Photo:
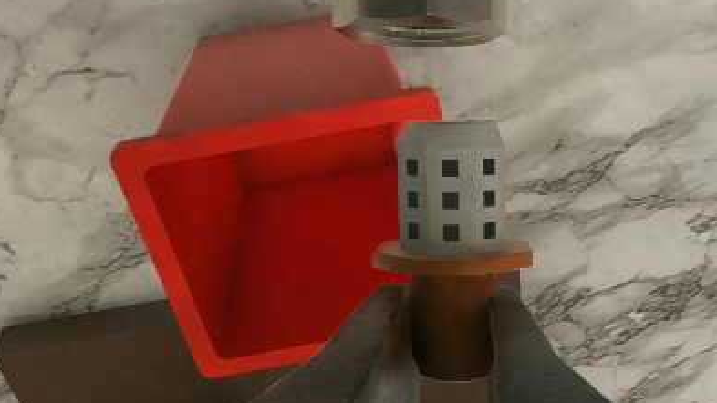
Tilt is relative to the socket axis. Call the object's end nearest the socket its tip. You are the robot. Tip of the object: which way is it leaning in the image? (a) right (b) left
b

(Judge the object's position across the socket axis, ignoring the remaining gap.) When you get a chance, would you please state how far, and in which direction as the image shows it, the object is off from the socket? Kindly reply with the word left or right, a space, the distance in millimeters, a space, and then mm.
right 5.2 mm

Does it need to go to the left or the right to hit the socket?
left

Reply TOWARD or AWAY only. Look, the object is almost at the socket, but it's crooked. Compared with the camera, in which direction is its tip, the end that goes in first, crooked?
TOWARD
